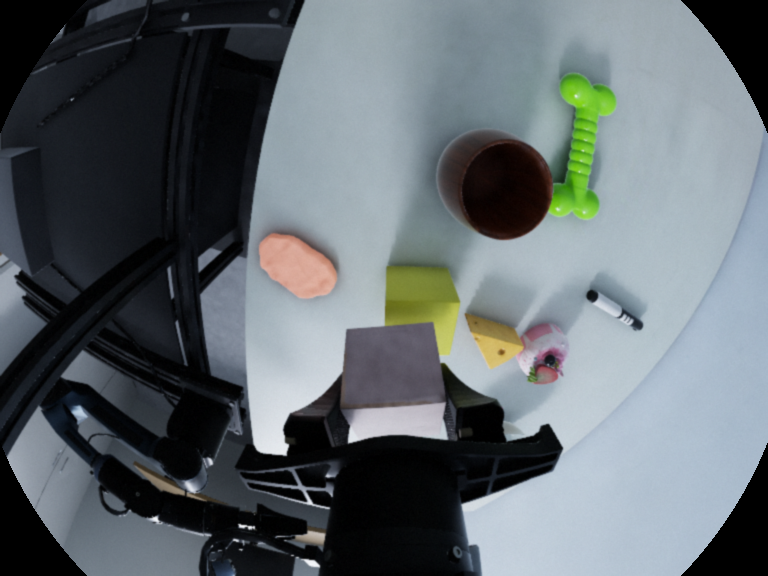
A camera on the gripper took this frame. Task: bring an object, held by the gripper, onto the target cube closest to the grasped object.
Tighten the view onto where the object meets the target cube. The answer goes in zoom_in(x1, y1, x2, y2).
zoom_in(280, 240, 500, 460)
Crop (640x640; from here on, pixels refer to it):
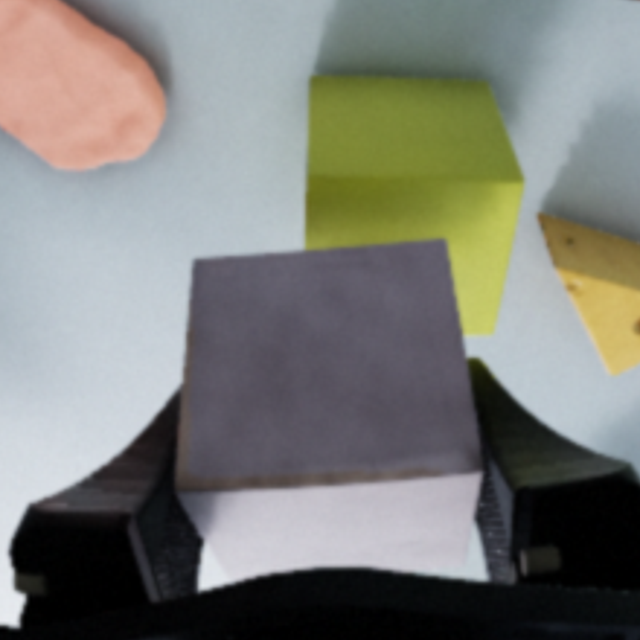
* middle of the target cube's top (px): [408, 264]
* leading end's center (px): [328, 321]
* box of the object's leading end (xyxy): [192, 236, 446, 386]
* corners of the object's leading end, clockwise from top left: [192, 257], [446, 236], [440, 371], [234, 386]
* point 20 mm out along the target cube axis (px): [414, 311]
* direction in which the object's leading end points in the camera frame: [-0.02, -0.67, 0.74]
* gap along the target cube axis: 26.4 mm
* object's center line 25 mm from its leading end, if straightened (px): [329, 393]
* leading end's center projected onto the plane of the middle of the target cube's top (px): [328, 257]

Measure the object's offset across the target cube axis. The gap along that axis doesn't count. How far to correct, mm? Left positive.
-22.8 mm

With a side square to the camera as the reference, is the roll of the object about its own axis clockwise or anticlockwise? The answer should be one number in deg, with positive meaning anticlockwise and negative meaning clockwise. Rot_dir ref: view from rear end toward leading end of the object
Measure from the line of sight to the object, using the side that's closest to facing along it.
3

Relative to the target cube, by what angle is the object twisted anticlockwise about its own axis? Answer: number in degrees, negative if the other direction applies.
7

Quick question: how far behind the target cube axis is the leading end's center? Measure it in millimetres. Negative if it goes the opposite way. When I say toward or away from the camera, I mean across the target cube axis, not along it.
-4.7

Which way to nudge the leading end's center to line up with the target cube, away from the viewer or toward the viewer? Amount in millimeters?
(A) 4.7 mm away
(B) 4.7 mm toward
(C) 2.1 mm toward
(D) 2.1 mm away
A

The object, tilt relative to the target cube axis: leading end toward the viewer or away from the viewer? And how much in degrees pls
11° toward

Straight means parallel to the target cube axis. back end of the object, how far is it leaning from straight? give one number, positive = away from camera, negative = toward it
+11°

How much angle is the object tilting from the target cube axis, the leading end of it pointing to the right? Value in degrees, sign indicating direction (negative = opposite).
-1
